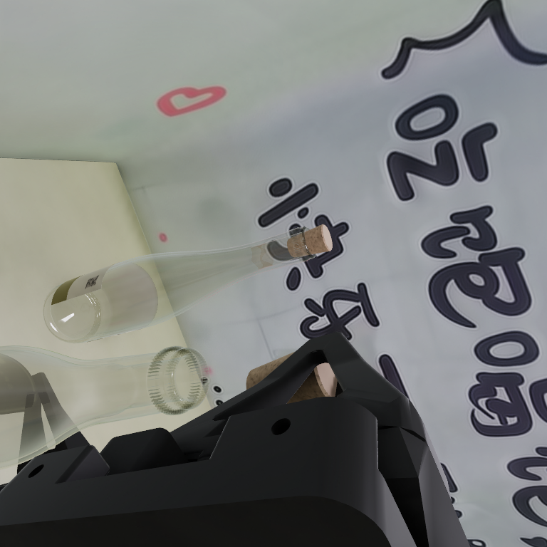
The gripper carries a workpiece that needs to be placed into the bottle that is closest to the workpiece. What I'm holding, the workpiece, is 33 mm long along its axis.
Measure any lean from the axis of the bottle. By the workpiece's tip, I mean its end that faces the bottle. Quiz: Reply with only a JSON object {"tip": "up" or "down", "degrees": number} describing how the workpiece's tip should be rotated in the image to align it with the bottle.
{"tip": "up", "degrees": 7}
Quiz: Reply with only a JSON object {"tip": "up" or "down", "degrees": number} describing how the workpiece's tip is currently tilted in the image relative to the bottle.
{"tip": "down", "degrees": 7}
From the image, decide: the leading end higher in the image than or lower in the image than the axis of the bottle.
Lower
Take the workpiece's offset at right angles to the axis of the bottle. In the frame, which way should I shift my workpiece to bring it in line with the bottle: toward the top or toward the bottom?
top
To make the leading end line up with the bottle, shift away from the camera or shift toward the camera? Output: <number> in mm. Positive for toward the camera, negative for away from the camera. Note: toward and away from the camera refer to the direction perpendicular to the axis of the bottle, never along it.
0
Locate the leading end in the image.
(256, 389)
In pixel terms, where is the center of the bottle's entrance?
(192, 377)
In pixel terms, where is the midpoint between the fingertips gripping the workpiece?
(334, 357)
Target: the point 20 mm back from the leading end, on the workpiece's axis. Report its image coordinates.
(297, 378)
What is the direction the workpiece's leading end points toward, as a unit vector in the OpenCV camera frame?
[-0.85, 0.35, 0.40]
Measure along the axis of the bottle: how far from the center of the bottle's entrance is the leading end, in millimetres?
34 mm
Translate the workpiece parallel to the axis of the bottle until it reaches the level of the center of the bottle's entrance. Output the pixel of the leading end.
(193, 396)
